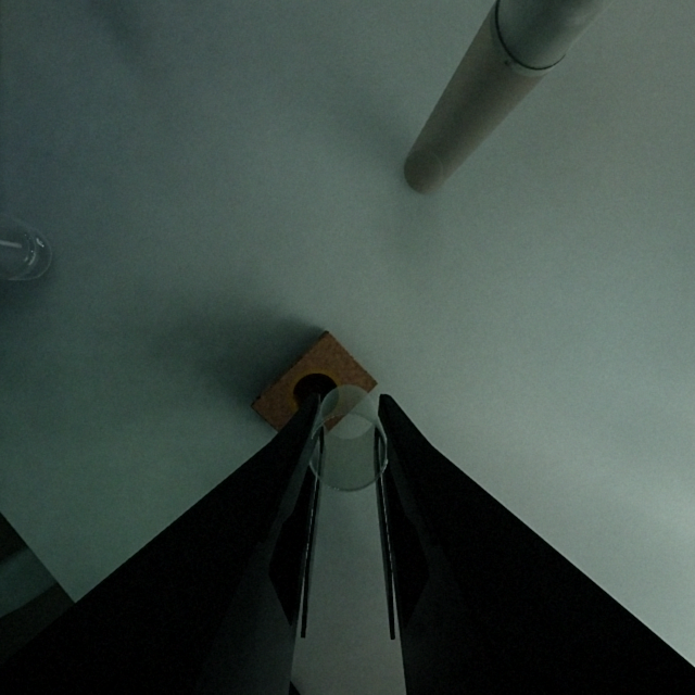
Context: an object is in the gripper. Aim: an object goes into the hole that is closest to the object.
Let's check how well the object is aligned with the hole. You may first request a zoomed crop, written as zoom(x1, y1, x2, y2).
zoom(240, 310, 420, 490)
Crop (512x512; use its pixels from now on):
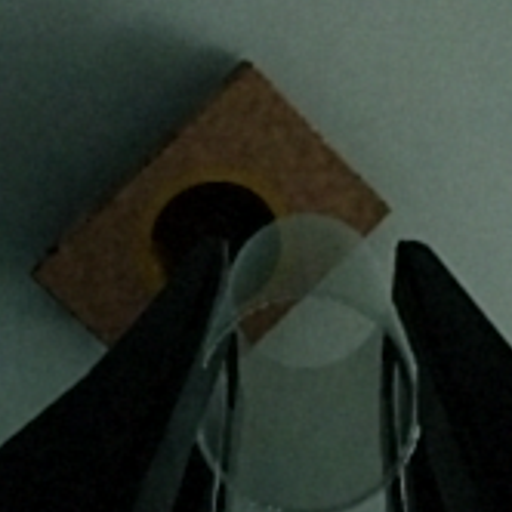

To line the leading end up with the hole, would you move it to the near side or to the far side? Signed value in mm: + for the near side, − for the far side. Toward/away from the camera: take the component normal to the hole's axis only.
3

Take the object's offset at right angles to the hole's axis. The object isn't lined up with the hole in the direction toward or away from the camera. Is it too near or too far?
Too far

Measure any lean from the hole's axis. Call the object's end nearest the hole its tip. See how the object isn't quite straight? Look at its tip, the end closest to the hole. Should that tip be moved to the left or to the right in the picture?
Left

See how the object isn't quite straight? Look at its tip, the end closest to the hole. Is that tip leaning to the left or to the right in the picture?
Right

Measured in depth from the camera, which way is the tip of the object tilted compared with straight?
Away from the camera

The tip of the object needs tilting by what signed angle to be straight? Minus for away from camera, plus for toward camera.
+5°

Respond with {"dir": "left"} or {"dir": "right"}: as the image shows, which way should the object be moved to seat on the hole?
{"dir": "left"}

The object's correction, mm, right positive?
-13 mm

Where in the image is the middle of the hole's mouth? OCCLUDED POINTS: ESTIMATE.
[216, 246]

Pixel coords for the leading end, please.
[306, 290]

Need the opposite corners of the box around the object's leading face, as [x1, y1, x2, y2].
[229, 214, 383, 367]

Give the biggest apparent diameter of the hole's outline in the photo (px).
133

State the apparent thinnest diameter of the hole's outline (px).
127

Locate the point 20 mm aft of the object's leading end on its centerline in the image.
[306, 335]

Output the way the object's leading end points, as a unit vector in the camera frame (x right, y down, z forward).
[0.00, -0.03, 1.00]

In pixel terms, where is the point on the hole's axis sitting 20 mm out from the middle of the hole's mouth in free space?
[219, 279]

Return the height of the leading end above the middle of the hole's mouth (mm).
27

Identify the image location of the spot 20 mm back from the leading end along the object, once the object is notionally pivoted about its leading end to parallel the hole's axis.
[329, 343]

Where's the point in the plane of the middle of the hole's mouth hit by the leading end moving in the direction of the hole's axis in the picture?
[285, 244]

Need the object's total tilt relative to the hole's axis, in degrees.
9
